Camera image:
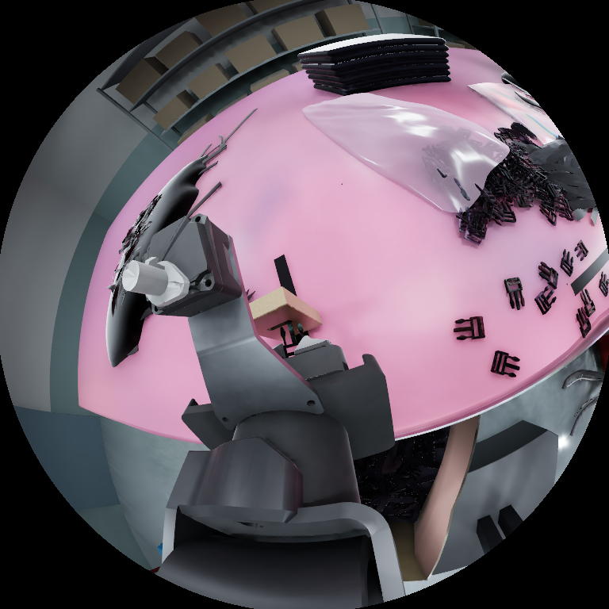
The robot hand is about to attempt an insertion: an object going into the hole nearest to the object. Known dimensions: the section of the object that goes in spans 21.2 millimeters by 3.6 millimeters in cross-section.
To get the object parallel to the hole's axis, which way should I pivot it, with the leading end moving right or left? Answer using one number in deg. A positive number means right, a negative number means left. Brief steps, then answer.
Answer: Leading end at [289, 322]
20 mm back along its center line: [294, 343]
If it were straight, that would be at [295, 342]
The difference has a component of 0.3 px left
At about 1.12 px/mm, that's 0.3 / 1.12 = 0.3 mm
Its back end leans asin(0.3 / 20) = 1° that way, so its leading end points right
Answer: -1
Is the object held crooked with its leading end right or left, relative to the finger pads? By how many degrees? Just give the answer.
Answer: 0°
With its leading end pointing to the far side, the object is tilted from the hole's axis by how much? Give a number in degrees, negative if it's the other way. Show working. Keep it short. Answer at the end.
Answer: If it were straight, the object would be seen about 70° from end-on
It's seen about 71° from end-on
Its back end leans 71 - 70 = 1° to the far side, so its leading end points to the near side
Answer: -1
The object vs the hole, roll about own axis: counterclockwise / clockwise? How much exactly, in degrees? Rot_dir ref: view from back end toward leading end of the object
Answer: 24° clockwise
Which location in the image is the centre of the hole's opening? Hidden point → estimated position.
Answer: [279, 325]
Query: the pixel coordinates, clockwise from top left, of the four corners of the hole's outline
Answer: [266, 329], [289, 319], [293, 321], [270, 331]
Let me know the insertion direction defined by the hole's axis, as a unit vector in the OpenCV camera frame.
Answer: [-0.28, -0.88, 0.39]
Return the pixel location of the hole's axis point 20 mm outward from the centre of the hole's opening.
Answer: [284, 345]
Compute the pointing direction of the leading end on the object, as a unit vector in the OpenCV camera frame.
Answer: [-0.26, -0.88, 0.39]
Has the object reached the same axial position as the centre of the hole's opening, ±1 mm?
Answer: yes
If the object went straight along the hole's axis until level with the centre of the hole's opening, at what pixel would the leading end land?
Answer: [289, 322]
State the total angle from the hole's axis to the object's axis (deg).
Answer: 1
